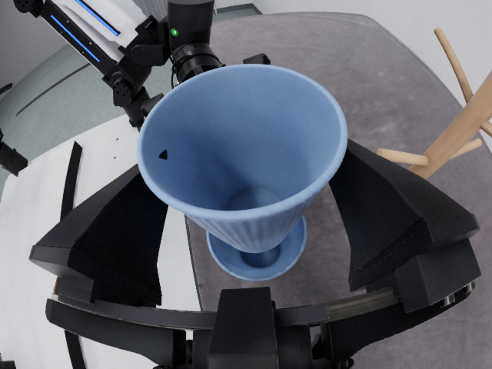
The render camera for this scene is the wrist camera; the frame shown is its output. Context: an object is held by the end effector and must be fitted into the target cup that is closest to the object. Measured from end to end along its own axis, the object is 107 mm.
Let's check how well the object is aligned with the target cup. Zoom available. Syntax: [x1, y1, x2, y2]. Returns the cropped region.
[110, 0, 390, 280]
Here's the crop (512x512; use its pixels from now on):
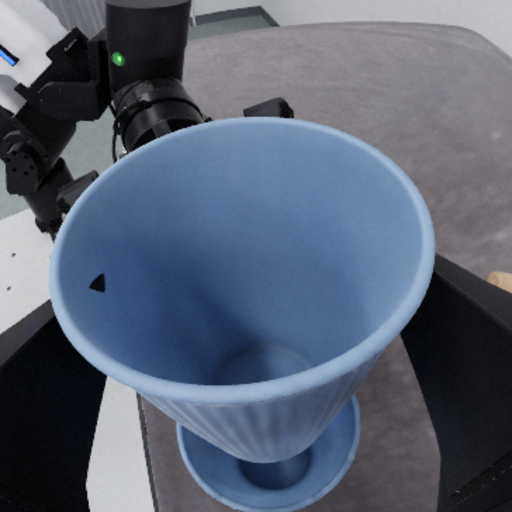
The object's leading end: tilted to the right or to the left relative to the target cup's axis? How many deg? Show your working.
Leading end at [265, 401]
50 mm back along its center line: [255, 345]
If it were straight, that would be at [257, 358]
The difference has a component of 1.3 px to the left
At about 3.13 px/mm, that's 1.3 / 3.13 = 0.4 mm
Its back end leans asin(0.4 / 50) = 0° that way
So: 0 deg
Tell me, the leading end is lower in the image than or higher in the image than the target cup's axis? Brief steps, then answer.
Leading end at [265, 401], target cup at [267, 420]
Gap along the axis ≈ 4.2 mm
Pushed straight in, it lands at [265, 403]
Its miss has a component of 16.6 px toward the top of the picture
Scale that way ≈ 2.18 px/mm
Offset = 16.6 / 2.18 = 7.6 mm
So: Higher
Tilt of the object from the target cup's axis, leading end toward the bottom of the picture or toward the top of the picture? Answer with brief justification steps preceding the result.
Leading end at [265, 401]
50 mm back along its center line: [255, 345]
If it were straight, that would be at [257, 358]
The difference has a component of 14.2 px toward the top of the picture
At about 2.89 px/mm, that's 14.2 / 2.89 = 4.9 mm
Its back end leans asin(4.9 / 50) = 6° that way, so its leading end points toward the bottom of the picture
So: Down
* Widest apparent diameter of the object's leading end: 127 px
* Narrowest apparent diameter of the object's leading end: 118 px
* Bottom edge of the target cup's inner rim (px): [268, 508]
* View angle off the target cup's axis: 13 deg
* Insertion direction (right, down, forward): [0.09, 0.42, 0.90]
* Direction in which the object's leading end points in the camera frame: [0.10, 0.50, 0.86]
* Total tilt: 6 deg
